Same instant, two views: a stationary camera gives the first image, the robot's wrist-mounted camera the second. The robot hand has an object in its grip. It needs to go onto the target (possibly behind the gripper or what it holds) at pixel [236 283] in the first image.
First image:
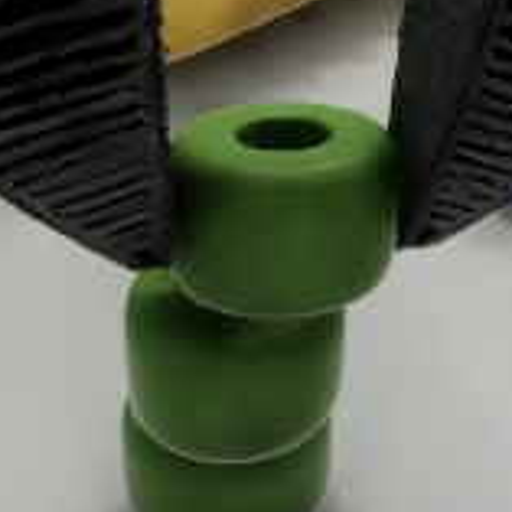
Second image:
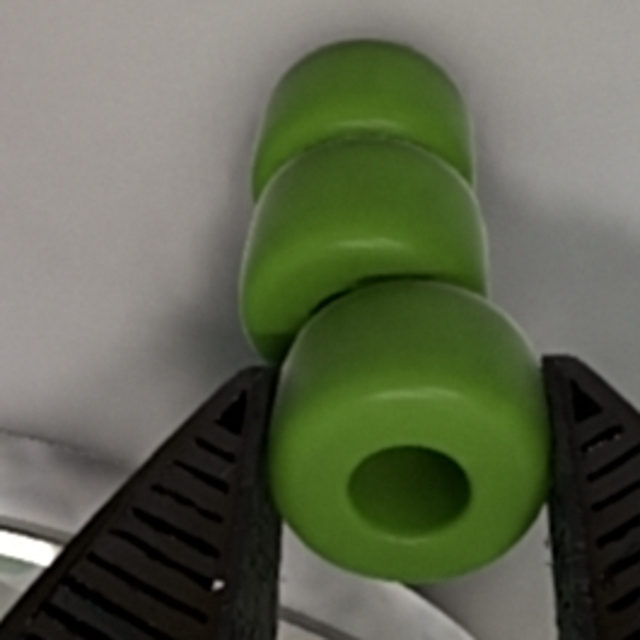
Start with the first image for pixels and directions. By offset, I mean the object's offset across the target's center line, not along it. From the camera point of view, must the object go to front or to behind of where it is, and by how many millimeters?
To behind, 3.2 mm
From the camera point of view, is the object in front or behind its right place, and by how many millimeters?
In front, 3.2 mm
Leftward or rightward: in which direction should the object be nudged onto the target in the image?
Leftward
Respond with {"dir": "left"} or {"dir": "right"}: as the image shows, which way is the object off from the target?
{"dir": "right"}
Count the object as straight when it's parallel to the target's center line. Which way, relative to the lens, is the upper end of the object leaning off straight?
Away from the lens
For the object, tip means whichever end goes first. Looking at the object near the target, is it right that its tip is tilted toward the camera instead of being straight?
Yes
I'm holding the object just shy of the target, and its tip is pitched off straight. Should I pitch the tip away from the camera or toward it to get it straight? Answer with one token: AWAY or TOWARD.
AWAY
